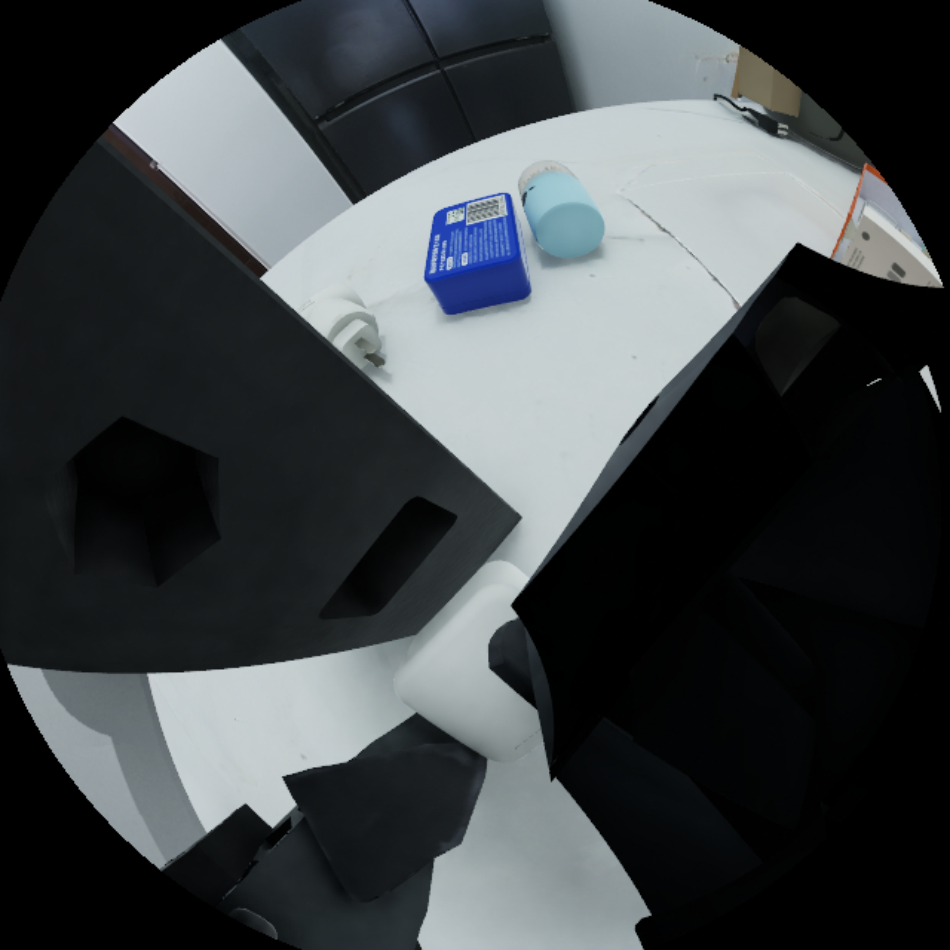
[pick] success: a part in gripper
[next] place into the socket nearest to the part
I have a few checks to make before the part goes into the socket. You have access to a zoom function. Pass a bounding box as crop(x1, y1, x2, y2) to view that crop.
crop(230, 350, 540, 660)
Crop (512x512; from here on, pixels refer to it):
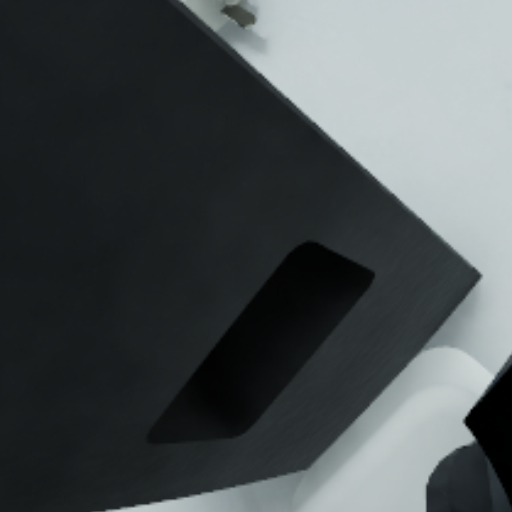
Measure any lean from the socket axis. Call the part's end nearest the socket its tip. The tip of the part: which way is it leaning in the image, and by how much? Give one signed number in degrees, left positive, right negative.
6°
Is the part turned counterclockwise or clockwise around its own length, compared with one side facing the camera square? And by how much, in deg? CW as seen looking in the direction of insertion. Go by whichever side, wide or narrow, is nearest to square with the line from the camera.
counterclockwise, 22°
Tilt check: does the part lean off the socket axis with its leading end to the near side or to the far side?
near side
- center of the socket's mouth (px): (266, 355)
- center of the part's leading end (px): (350, 438)
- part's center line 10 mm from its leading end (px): (401, 480)
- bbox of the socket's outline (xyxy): [137, 235, 380, 445]
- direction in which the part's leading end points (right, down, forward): [-0.75, -0.66, 0.06]
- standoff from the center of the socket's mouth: 18.5 mm
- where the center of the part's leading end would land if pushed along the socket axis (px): (271, 354)
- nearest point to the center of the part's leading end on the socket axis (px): (345, 441)
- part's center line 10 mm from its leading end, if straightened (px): (398, 487)
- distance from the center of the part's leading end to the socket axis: 1.0 mm
